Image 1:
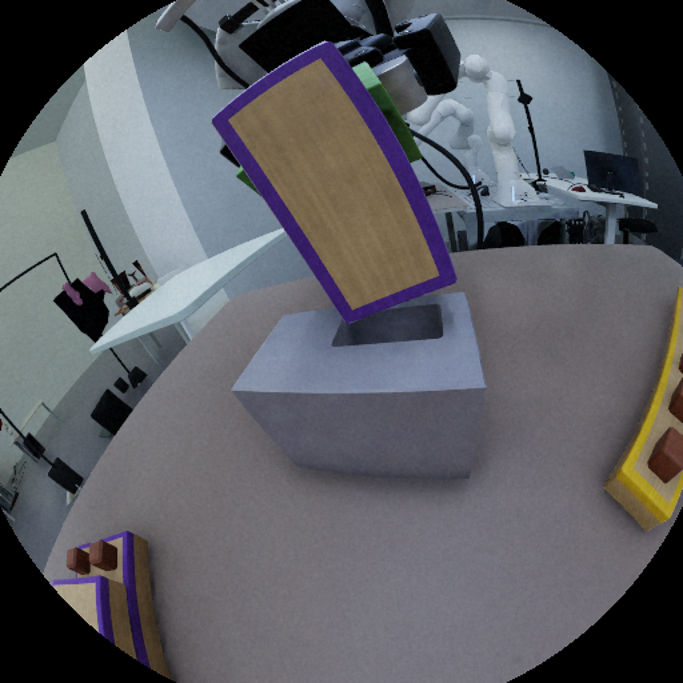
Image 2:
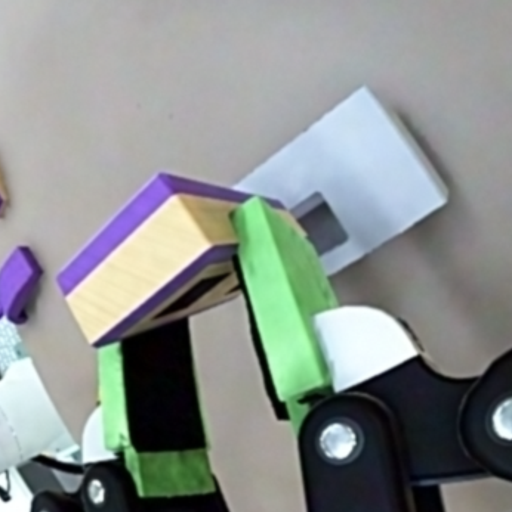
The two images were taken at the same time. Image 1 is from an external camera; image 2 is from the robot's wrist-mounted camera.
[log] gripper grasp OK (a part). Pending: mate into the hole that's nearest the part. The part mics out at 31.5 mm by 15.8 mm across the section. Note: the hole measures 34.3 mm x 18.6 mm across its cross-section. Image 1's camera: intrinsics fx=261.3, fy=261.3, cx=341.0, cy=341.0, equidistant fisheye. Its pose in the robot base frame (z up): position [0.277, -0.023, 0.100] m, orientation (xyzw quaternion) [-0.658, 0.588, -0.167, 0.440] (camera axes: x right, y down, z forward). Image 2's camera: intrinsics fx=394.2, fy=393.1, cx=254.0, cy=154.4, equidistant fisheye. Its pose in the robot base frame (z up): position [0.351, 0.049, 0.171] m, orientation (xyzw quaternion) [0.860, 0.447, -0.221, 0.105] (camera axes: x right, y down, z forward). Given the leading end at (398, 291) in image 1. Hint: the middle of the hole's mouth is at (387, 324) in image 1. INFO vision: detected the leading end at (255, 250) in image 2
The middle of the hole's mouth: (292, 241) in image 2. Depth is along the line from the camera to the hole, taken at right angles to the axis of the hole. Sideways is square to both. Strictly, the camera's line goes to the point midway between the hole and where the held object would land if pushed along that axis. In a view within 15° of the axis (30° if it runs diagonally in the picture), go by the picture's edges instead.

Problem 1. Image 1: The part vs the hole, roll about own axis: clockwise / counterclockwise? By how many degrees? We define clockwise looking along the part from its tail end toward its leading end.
7.8 degrees counterclockwise
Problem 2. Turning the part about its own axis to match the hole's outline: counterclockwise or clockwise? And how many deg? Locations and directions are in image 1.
7.8 degrees clockwise
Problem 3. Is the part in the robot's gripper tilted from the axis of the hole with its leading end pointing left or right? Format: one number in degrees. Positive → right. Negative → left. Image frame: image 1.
+11.9
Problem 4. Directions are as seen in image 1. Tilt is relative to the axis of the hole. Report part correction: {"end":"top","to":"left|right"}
{"end":"top","to":"right"}
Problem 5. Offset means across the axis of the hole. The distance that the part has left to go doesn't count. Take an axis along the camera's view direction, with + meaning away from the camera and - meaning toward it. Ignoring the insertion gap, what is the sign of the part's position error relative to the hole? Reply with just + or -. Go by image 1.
-
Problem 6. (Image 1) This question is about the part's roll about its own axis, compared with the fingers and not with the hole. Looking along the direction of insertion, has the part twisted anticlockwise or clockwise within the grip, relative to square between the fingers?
anticlockwise
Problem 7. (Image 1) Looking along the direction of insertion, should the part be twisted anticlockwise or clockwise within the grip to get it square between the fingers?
clockwise
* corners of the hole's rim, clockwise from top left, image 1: (344, 314), (440, 303), (443, 338), (329, 347)
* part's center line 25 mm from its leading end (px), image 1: (356, 209)
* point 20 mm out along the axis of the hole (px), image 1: (372, 266)
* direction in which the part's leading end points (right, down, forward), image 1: [0.49, 0.71, 0.51]
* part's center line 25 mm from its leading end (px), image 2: (220, 255)
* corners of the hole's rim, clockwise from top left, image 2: (240, 242), (318, 189), (350, 239), (267, 288)
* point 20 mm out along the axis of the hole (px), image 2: (264, 254)
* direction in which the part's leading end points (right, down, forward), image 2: [0.34, 0.17, 0.92]
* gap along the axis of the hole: 12.6 mm
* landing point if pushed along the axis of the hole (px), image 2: (273, 243)
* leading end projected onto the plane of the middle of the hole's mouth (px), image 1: (406, 328)
